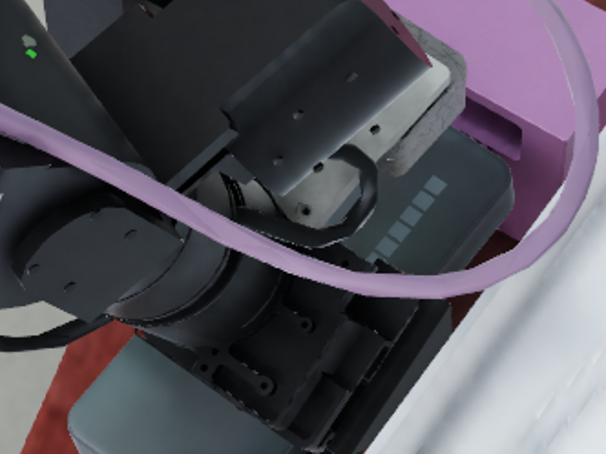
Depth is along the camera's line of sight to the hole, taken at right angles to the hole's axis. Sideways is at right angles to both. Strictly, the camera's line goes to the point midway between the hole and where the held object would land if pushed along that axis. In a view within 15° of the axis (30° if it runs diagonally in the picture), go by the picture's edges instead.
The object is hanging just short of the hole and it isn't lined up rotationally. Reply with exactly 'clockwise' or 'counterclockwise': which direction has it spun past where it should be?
counterclockwise
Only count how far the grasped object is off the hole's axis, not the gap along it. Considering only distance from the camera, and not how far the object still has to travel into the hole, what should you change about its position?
Move it closer to the camera
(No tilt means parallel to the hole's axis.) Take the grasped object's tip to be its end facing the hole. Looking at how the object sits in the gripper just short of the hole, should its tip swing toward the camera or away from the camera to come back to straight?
Its tip should swing 8° away from the camera.
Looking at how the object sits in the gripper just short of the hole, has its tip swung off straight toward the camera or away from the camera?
Its tip has swung 8° toward the camera.
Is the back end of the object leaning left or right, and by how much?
Left, 3°
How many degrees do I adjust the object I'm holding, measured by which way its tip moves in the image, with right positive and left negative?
-3°
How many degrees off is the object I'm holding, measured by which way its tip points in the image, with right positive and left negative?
3°
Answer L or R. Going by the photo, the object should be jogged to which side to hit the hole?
L
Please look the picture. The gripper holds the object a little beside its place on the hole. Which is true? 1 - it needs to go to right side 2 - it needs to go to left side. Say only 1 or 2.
2
